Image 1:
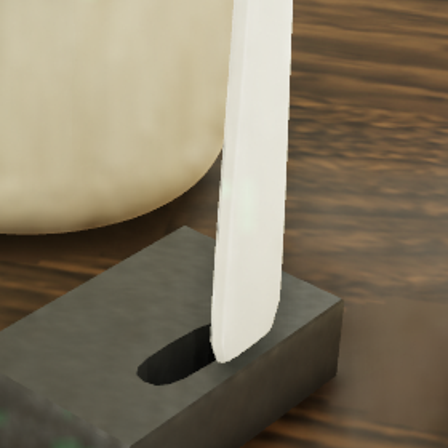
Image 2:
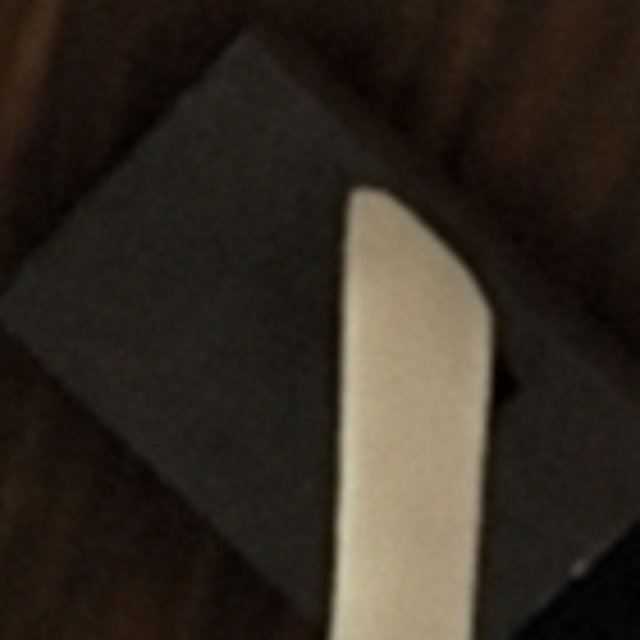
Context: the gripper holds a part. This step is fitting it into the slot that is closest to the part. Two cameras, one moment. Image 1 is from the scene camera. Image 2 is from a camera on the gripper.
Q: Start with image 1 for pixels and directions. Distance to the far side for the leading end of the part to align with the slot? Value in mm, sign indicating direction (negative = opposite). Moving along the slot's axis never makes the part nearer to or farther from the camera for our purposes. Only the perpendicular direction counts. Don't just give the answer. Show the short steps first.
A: Image 1: leading end at [244, 342], slot at [190, 352]
Image 2: leading end at [421, 246], slot at [425, 336]
Let g be the gap along the axis, d the offset away from image 1's camera, and s the offset to the right in image 1
s ≈ 7.8 mm
In image 1 it looks 2.0 mm out along the axis: 0.82 g + 0.58 d - 0.01 s = 2.0
In image 2 it looks -3.5 mm across the axis (right is positive): -0.95 d - 0.32 s = -3.5
Solving: g = 1.8 mm, d = 1.1 mm
Answer: -1.1

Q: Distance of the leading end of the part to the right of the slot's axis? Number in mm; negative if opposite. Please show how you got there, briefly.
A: Leading end at [244, 342], slot at [190, 352]
Gap along the axis ≈ 1.8 mm
Pushed straight in, it lands at [243, 351]
Its miss has a component of 52.6 px right
Scale that way ≈ 6.77 px/mm
Offset = 52.6 / 6.77 = 7.8 mm
Answer: 7.8

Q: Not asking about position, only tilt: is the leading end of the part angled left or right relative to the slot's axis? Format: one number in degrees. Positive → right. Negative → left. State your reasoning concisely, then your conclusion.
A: Leading end at [244, 342]
50 mm back along its center line: [260, 47]
If it were straight, that would be at [267, 31]
The difference has a component of 5.9 px left
At about 7.6 px/mm, that's 5.9 / 7.6 = 0.8 mm
Its tail end leans asin(0.8 / 50) = 1° that way, so its leading end points right
Answer: 1

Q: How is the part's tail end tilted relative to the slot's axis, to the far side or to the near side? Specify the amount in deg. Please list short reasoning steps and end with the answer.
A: If it were straight, the part would be seen about 55° from end-on
It's seen about 50° from end-on
Its tail end leans 55 - 50 = 5° to the near side, so its leading end points to the far side
Answer: Near side, 5 degrees

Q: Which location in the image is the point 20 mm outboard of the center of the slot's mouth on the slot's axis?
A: [197, 236]

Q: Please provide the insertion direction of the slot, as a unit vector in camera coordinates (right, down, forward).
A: [-0.07, 0.87, 0.49]

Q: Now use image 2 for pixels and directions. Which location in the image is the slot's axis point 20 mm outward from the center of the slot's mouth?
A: [398, 390]

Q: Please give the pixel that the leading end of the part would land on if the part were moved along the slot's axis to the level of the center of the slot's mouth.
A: [423, 242]
